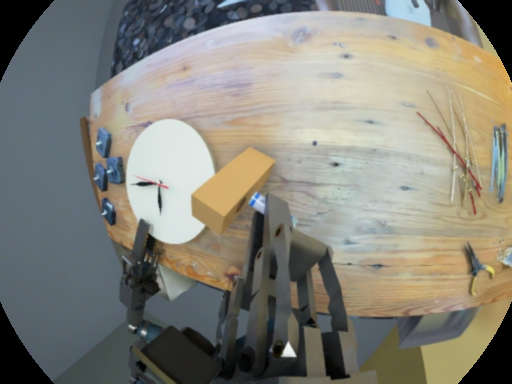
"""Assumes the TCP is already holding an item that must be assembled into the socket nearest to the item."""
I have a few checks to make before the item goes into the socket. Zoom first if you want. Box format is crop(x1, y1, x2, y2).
crop(210, 140, 310, 240)
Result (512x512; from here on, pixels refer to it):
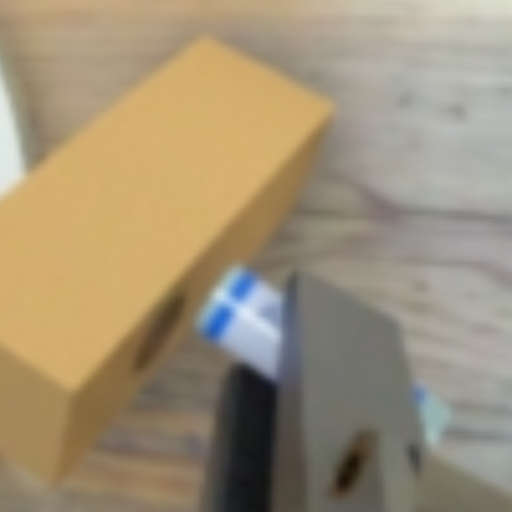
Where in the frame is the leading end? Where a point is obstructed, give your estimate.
(213, 295)
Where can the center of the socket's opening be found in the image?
(159, 333)
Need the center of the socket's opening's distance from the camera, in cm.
18.6 cm
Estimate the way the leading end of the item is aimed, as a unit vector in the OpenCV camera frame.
[-0.83, -0.55, 0.08]
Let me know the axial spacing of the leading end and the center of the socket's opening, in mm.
5.9 mm
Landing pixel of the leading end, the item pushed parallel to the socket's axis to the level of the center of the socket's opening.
(186, 279)
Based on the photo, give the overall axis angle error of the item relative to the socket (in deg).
7°
